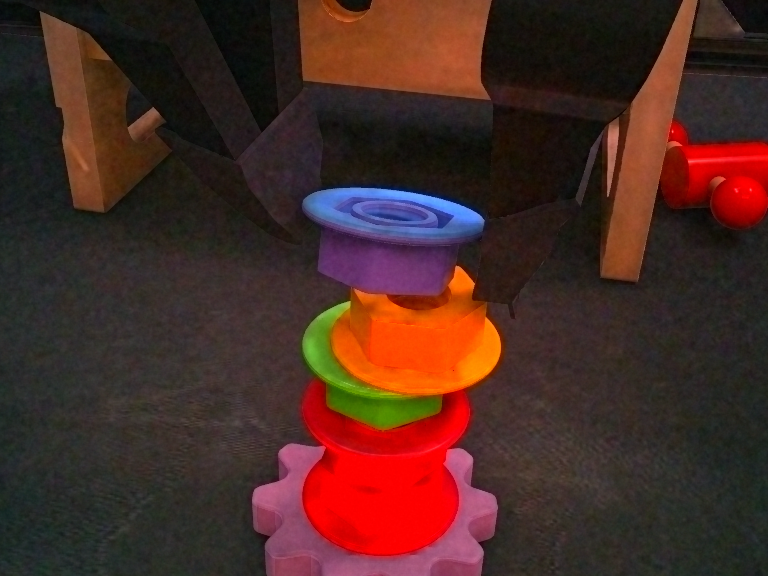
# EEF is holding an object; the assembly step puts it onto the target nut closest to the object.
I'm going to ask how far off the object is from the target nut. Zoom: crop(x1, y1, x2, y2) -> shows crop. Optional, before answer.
crop(220, 140, 550, 470)
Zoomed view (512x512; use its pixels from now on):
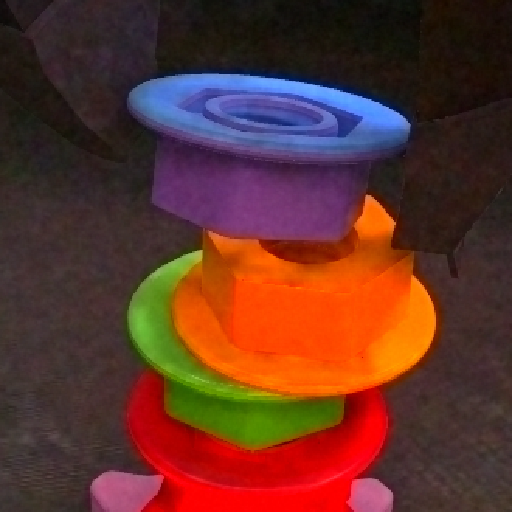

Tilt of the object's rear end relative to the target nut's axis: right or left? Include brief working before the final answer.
Lower end at (258, 207)
10 mm back along its center line: (268, 129)
If it were straight, that would be at (261, 135)
The difference has a component of 6.5 px right
At about 8.31 px/mm, that's 6.5 / 8.31 = 0.8 mm
Its rear end leans asin(0.8 / 10) = 5° that way, so its lower end points left
Answer: right

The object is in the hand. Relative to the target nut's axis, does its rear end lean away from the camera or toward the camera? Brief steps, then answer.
Lower end at (258, 207)
10 mm back along its center line: (268, 129)
If it were straight, that would be at (261, 135)
The difference has a component of 8.8 px away from the camera
At about 3.87 px/mm, that's 8.8 / 3.87 = 2.3 mm
Its rear end leans asin(2.3 / 10) = 13° that way, so its lower end points toward the camera
Answer: away

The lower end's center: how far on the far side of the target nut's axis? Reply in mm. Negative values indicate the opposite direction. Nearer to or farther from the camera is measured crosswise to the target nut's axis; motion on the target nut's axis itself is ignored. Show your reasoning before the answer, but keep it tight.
Lower end at (258, 207), target nut at (307, 234)
Gap along the axis ≈ 4.4 mm
Pushed straight on, it lands at (257, 237)
Its miss has a component of 6.1 px toward the camera
Scale that way ≈ 4.21 px/mm
Offset = 6.1 / 4.21 = 1.4 mm
Answer: -1.4

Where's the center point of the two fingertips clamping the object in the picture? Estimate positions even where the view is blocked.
(278, 201)

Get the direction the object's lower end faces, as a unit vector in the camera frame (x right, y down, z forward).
[-0.12, 0.94, 0.32]

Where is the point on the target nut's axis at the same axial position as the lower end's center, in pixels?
(309, 204)

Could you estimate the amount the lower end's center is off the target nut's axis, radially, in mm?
6.4
